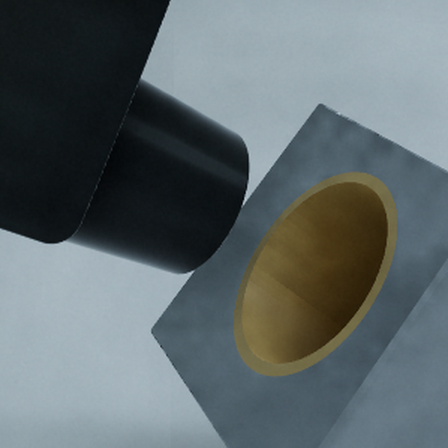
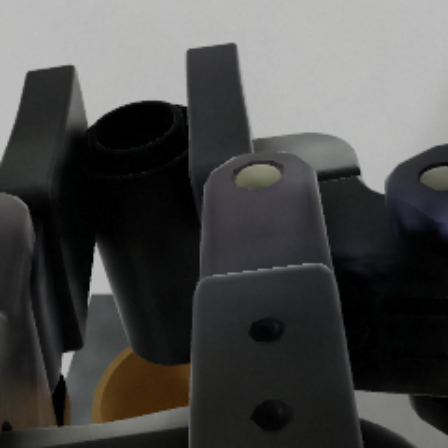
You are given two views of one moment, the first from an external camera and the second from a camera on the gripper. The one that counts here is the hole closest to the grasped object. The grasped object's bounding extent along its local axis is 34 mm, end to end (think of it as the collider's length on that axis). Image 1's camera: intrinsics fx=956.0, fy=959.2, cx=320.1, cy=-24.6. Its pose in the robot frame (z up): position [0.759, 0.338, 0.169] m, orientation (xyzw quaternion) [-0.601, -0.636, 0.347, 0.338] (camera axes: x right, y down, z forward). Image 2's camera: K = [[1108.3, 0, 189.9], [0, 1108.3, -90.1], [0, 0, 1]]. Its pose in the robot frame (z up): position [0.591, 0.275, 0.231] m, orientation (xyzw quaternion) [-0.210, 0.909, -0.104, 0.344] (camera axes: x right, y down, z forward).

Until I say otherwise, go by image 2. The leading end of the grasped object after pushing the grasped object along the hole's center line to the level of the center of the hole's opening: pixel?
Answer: (200, 389)
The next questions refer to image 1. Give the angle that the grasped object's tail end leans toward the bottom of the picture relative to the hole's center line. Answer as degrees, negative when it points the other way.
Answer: +11.0
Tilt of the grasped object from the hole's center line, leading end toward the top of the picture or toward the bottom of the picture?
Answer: Up
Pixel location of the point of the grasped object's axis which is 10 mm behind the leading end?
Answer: (130, 170)
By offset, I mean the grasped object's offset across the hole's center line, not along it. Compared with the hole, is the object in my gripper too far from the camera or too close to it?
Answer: It's too far from the camera.
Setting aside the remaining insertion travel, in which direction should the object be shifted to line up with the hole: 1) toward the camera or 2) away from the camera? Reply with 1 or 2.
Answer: 1
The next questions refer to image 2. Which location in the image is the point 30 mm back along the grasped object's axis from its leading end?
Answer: (141, 147)
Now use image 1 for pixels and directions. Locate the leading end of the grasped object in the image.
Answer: (204, 201)
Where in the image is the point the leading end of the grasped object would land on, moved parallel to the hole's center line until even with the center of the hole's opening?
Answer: (288, 262)
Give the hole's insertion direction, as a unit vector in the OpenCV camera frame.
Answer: [0.66, 0.62, 0.43]
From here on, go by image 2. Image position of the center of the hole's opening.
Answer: (170, 396)
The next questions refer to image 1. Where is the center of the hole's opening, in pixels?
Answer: (312, 267)
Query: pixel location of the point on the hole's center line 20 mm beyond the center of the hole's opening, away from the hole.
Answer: (187, 176)
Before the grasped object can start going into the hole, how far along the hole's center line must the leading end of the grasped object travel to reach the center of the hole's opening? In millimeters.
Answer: 14.1 mm
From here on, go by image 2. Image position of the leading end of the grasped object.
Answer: (183, 326)
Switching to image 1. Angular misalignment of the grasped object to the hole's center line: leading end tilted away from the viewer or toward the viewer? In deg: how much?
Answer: Away, 2.1°
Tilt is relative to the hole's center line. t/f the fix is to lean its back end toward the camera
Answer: false
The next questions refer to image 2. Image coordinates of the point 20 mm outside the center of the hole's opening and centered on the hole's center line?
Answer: (144, 305)
